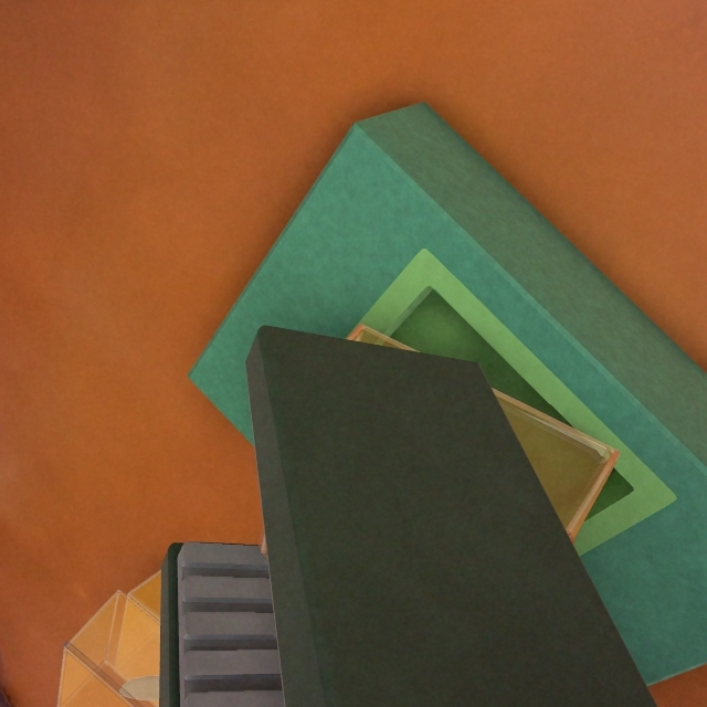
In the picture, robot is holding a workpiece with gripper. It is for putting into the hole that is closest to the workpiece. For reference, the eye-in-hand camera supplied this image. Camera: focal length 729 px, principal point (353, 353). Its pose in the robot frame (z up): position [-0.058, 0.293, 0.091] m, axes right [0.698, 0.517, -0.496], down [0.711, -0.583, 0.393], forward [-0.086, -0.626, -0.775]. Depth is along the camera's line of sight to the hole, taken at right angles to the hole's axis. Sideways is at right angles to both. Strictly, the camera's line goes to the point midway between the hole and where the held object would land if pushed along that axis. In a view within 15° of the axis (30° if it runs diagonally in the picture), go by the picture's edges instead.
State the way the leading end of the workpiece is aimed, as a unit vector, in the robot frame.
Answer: [0.00, 0.00, -1.00]
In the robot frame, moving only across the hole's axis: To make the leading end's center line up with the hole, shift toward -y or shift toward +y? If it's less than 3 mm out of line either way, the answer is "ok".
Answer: ok
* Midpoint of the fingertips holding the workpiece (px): (311, 498)
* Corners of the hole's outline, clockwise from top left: (428, 283), (636, 489), (467, 593), (303, 422)
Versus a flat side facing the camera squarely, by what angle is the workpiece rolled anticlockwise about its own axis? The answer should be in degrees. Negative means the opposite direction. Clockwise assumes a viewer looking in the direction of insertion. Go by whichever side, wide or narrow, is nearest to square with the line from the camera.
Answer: 12
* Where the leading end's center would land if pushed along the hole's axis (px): (460, 459)
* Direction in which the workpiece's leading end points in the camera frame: [0.49, -0.39, 0.77]
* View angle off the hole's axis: 39°
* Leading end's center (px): (446, 477)
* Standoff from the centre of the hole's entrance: 4 mm
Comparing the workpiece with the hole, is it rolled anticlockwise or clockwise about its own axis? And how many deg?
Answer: Anticlockwise, 23°
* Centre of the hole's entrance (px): (450, 452)
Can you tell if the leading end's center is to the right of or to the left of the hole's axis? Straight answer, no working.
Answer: Right
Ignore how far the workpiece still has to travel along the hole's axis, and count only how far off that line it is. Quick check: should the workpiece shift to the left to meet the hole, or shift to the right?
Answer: It should shift to the left.
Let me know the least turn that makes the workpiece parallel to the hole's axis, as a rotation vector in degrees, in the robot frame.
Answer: [0, 0, 0]
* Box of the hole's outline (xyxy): [303, 283, 636, 593]
